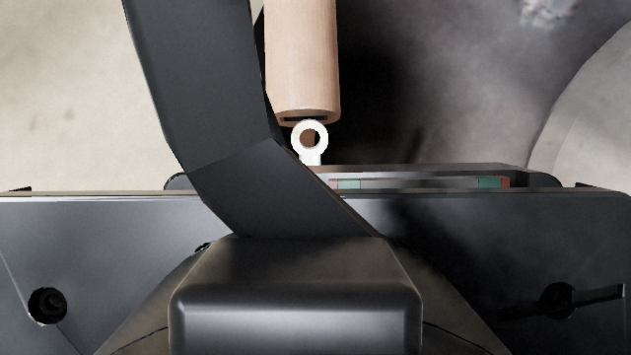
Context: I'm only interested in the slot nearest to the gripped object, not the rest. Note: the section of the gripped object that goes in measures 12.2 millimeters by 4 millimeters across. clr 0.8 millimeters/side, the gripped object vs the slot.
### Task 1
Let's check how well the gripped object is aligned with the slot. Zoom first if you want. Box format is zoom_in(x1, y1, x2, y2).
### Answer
zoom_in(260, 80, 360, 180)
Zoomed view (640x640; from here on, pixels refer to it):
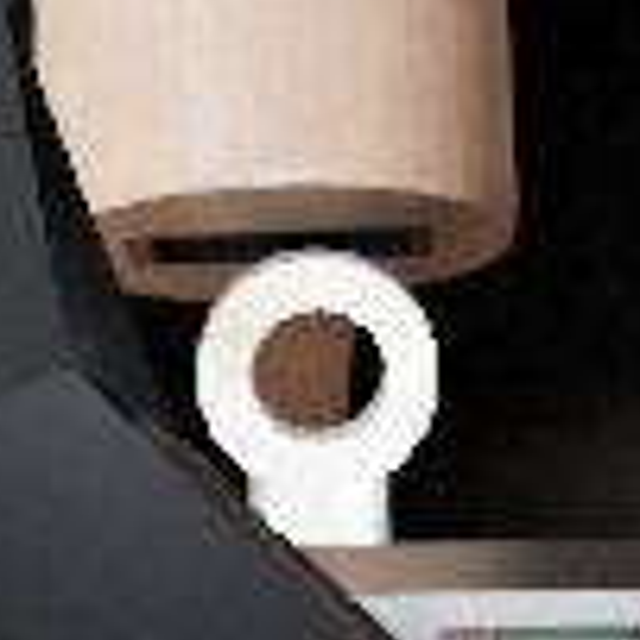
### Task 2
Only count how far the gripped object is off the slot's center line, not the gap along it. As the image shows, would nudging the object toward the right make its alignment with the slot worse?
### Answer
Yes
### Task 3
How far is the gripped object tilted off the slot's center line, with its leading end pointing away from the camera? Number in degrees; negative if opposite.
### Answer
-21
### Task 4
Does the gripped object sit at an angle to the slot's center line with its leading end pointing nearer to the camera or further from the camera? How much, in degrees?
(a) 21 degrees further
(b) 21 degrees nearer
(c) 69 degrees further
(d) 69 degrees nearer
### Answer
b
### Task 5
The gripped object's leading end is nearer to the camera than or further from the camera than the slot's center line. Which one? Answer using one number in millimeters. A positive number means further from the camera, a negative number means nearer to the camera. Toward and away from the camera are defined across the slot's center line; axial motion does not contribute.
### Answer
-5.2
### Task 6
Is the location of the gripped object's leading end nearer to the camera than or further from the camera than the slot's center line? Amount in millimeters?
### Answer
5.2 mm nearer
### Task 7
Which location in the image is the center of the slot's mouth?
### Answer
[280, 246]
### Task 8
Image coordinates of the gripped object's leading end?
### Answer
[315, 252]
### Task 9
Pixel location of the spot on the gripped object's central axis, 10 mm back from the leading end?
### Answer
[319, 442]
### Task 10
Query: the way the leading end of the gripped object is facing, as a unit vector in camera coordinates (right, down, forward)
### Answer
[-0.02, -0.97, -0.24]
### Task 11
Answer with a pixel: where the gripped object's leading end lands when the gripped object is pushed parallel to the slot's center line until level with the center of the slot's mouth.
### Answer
[314, 220]
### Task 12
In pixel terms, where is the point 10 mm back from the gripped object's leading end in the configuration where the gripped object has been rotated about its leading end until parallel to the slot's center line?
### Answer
[322, 442]
